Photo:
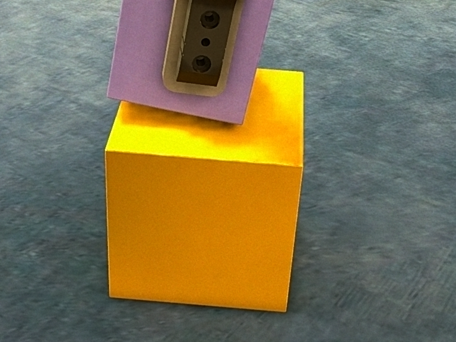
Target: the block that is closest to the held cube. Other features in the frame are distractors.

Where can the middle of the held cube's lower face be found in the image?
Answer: [180, 82]

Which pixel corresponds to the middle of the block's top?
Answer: [211, 107]

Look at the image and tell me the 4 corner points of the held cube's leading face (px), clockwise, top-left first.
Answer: [124, 44], [244, 69], [242, 126], [106, 98]

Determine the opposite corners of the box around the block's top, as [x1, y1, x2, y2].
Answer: [103, 58, 303, 166]

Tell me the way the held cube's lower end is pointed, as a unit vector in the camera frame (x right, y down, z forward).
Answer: [-0.21, 0.84, 0.50]

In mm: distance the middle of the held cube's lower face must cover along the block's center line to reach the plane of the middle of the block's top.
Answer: 5.7 mm

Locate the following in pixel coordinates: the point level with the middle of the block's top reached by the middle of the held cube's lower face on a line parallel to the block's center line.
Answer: [179, 95]

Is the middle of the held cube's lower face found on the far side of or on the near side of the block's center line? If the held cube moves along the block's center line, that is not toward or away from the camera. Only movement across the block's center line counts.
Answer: Far side

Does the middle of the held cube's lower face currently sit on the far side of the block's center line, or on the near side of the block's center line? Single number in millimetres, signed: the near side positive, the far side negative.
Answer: -7.9

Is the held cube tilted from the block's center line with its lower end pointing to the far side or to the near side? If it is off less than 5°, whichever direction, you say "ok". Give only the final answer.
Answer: ok

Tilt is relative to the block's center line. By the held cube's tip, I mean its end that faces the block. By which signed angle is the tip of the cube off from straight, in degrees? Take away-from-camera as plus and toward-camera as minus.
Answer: -4°

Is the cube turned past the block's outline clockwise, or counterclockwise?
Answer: counterclockwise

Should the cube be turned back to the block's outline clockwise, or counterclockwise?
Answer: clockwise
